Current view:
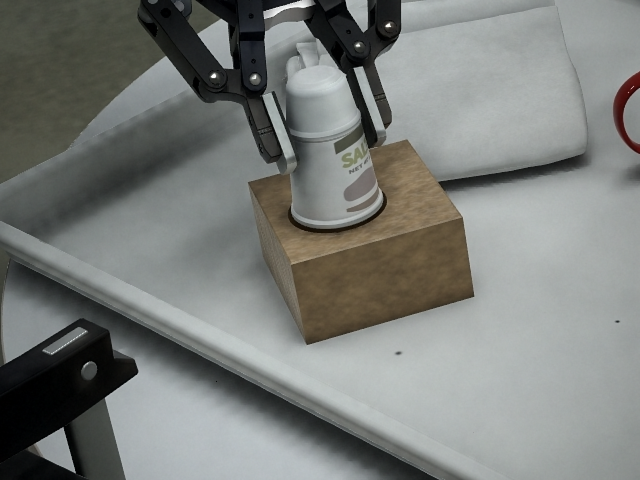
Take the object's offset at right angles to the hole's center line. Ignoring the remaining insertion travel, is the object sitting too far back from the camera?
No.
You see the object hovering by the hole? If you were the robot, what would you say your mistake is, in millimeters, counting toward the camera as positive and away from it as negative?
+4.4 mm
